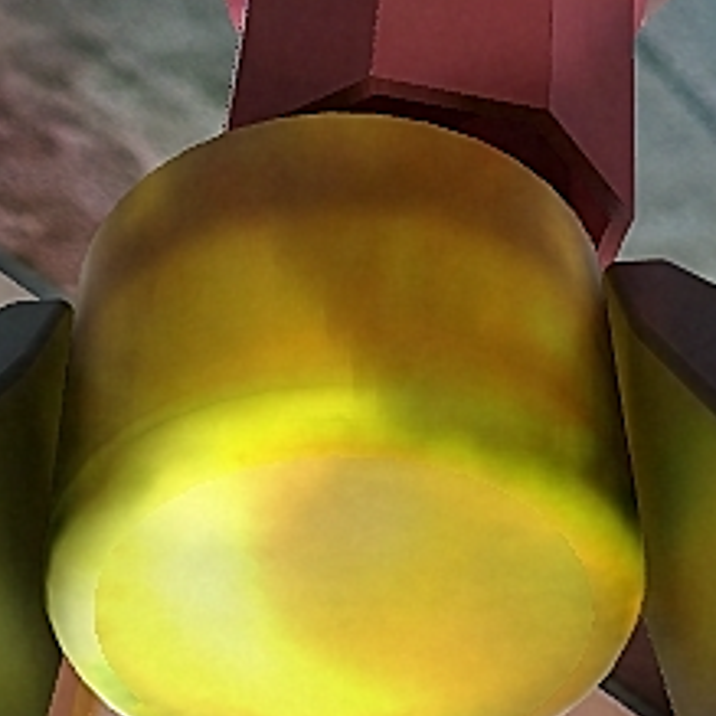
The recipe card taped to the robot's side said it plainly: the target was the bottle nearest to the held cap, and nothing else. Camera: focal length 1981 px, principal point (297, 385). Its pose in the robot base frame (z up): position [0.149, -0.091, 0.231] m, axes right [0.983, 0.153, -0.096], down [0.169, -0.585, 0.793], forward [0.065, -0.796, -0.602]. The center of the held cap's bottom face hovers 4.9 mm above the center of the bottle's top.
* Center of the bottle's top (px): (413, 234)
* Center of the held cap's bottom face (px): (340, 302)
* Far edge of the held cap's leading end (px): (329, 471)
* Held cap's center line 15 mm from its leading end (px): (341, 472)
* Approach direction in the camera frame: [0.10, -0.79, 0.60]
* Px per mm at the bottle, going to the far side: 10.1
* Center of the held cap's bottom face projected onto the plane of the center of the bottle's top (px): (346, 246)
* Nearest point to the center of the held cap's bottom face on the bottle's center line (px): (408, 291)
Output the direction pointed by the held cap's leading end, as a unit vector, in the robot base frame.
[-0.07, -0.14, -0.99]
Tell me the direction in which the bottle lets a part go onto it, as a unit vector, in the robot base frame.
[0.00, 0.00, -1.00]
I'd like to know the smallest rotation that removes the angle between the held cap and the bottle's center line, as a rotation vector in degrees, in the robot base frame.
[8, -4, 0]
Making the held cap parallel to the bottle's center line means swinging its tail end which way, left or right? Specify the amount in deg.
4.7 degrees left
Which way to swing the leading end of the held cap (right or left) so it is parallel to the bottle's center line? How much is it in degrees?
4.7 degrees right
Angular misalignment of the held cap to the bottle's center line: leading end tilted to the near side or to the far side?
Far side
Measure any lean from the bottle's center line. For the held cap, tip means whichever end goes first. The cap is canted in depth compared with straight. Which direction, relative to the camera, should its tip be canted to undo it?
Toward the camera
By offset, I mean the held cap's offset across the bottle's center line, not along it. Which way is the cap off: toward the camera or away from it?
Away from the camera, 1.8 mm.
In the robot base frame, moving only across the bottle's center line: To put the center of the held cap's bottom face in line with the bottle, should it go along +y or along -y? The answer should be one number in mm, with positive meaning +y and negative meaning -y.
+2.3
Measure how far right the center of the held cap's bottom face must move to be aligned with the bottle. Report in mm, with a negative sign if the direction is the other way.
+4.4
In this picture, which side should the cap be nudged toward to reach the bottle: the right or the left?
It should be nudged toward the right.
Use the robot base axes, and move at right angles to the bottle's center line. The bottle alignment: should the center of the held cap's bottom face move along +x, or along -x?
+x
